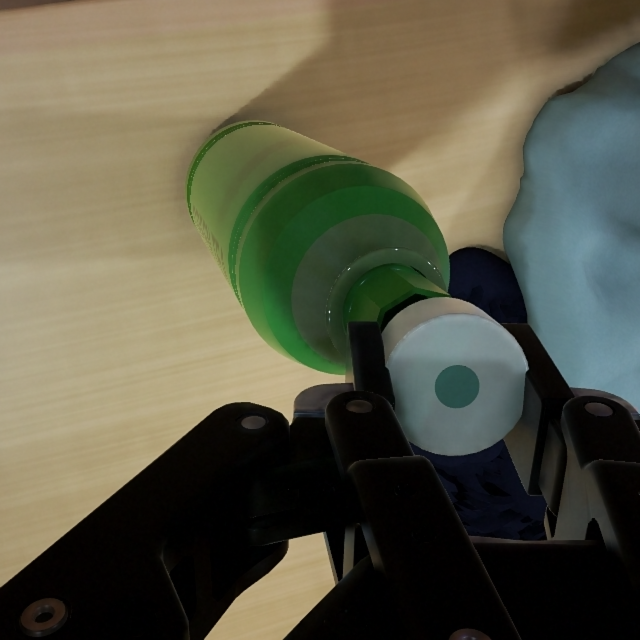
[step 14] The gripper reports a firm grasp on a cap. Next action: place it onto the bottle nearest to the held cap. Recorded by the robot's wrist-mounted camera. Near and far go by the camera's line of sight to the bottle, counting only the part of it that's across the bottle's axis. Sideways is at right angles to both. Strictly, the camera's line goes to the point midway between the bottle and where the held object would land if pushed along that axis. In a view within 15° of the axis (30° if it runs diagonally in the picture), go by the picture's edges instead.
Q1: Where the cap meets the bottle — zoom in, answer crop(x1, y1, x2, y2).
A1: crop(330, 210, 580, 460)
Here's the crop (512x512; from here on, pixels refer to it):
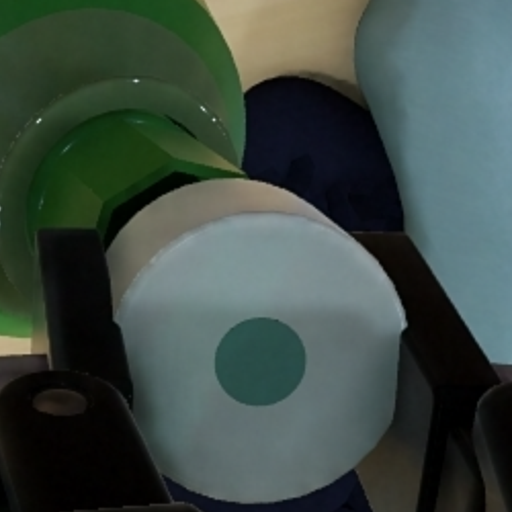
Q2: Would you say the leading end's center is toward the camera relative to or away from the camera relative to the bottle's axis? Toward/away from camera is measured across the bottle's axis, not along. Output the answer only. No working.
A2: Away
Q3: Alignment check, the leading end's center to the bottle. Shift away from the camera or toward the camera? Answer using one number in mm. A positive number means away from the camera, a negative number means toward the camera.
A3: -3
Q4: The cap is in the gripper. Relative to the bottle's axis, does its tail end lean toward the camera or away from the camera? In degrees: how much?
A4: 17° toward
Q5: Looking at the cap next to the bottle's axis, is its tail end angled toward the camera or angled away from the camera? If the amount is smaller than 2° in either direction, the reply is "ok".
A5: Toward
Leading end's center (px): [224, 309]
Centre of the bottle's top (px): [179, 258]
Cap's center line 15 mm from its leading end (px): [249, 346]
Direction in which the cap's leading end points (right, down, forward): [-0.01, -0.19, 0.98]
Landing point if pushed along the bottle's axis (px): [188, 277]
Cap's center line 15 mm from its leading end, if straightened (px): [286, 365]
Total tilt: 18°
